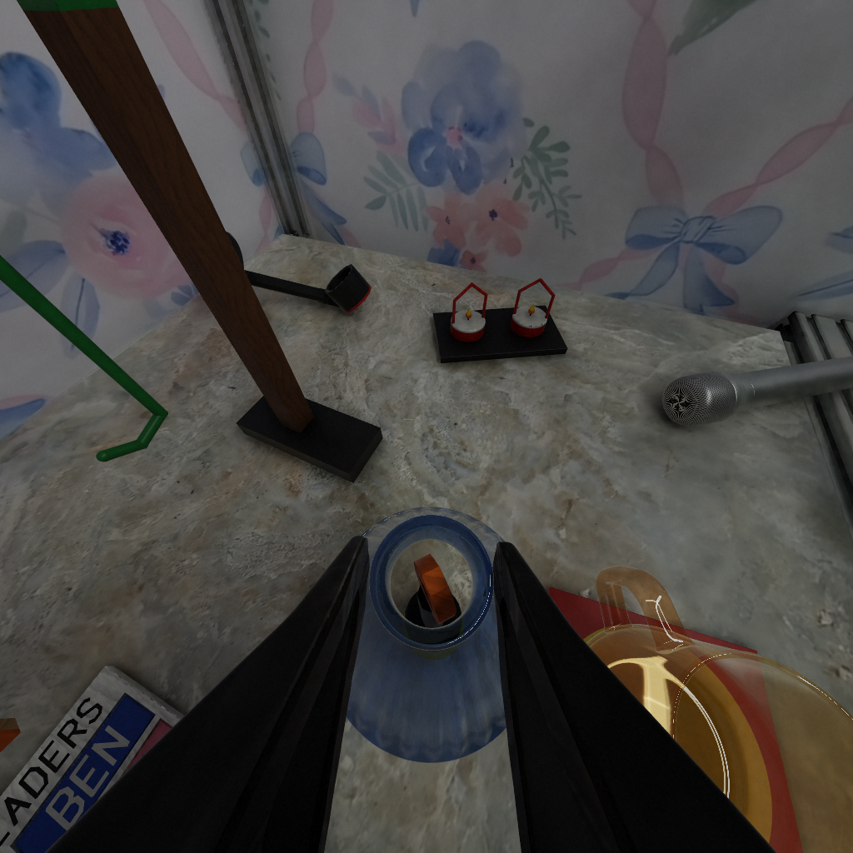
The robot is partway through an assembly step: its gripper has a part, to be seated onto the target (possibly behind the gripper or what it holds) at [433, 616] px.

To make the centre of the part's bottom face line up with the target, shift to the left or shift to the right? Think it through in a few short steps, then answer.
Lower end at (429, 611), target at (433, 616)
Gap along the axis ≈ 22.5 mm
Pushed straight on, it lands at (430, 616)
Its miss has a component of 3.2 px to the left
Scale that way ≈ 1.98 px/mm
Offset = 3.2 / 1.98 = 1.6 mm
So: right

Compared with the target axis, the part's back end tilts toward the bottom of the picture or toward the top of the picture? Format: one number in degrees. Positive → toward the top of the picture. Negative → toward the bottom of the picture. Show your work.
Lower end at (429, 611)
50 mm back along its center line: (430, 593)
If it were straight, that would be at (429, 590)
The difference has a component of 2.3 px toward the bottom of the picture
At about 3.4 px/mm, that's 2.3 / 3.4 = 0.7 mm
Its back end leans asin(0.7 / 50) = 1° that way, so its lower end points toward the top of the picture
So: -1

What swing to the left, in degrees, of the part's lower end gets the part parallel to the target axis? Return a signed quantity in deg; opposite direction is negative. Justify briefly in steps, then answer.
Lower end at (429, 611)
50 mm back along its center line: (430, 593)
If it were straight, that would be at (429, 590)
The difference has a component of 1.4 px to the right
At about 3.08 px/mm, that's 1.4 / 3.08 = 0.5 mm
Its back end leans asin(0.5 / 50) = 1° that way, so its lower end points to the left
So: -1

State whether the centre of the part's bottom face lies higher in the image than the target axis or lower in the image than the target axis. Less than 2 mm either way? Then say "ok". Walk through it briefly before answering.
Lower end at (429, 611), target at (433, 616)
Gap along the axis ≈ 22.5 mm
Pushed straight on, it lands at (430, 616)
Its miss has a component of 0.1 px toward the top of the picture
Scale that way ≈ 2.28 px/mm
Offset = 0.1 / 2.28 = 0.0 mm
So: ok

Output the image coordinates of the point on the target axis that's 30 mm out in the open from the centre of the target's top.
(433, 608)

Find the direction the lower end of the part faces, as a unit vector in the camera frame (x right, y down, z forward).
[0.00, 0.57, 0.82]
